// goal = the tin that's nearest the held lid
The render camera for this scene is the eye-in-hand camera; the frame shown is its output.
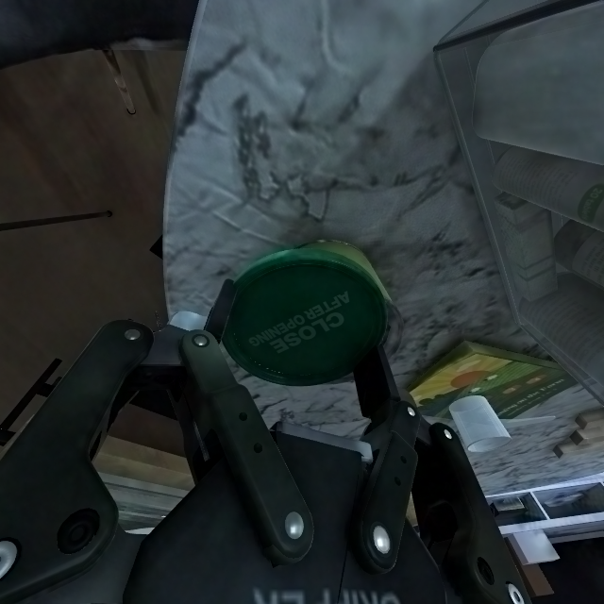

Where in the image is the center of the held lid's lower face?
(303, 324)
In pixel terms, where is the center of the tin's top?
(336, 344)
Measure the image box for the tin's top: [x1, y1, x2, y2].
[268, 288, 404, 384]
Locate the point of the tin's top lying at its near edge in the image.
(328, 290)
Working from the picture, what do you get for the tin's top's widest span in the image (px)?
139
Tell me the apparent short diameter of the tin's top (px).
94
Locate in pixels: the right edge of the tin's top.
(405, 331)
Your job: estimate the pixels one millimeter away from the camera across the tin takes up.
1.1
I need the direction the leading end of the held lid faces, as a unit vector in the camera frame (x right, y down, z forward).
[-0.04, -0.57, 0.82]
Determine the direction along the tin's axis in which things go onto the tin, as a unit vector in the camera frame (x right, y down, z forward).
[-0.09, -0.61, 0.79]
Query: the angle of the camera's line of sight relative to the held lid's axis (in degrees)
39
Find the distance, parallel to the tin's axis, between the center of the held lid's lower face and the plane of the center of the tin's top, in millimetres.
6.4 mm
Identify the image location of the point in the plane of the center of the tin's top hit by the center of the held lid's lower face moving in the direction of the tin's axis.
(302, 316)
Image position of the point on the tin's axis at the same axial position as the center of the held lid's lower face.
(338, 352)
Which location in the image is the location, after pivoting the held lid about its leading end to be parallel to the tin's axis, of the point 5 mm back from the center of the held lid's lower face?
(304, 330)
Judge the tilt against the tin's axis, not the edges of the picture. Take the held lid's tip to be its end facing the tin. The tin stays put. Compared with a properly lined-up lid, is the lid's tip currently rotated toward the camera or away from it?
The tip is rotated 4° away from the camera.
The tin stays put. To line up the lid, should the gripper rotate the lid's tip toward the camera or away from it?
Rotate the tip 4° toward the camera.
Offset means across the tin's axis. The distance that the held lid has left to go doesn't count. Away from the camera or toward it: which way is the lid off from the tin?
toward
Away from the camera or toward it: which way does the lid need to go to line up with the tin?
away
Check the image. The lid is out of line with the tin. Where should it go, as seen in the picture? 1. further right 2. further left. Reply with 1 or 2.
1
